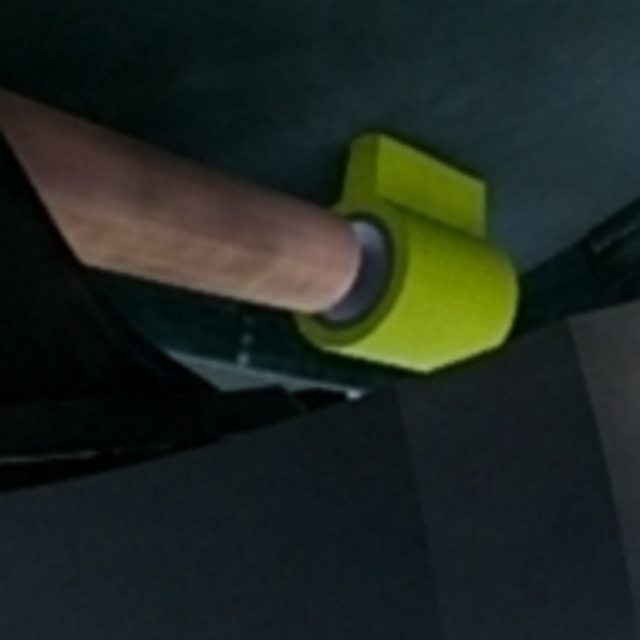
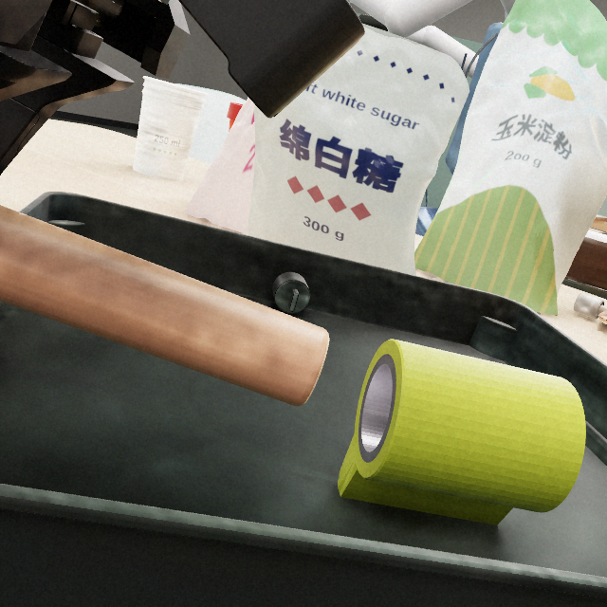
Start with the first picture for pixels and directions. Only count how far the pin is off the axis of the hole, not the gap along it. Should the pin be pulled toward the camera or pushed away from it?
pushed

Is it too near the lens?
Yes

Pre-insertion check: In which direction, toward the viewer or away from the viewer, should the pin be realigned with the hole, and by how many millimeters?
Away from the viewer, 8.3 mm

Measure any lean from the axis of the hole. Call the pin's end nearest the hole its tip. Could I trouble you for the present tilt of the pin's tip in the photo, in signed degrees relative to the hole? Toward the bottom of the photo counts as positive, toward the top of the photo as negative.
-1.7°

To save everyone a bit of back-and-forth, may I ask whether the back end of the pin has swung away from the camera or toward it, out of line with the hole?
Toward

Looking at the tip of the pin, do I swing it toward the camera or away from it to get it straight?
Toward
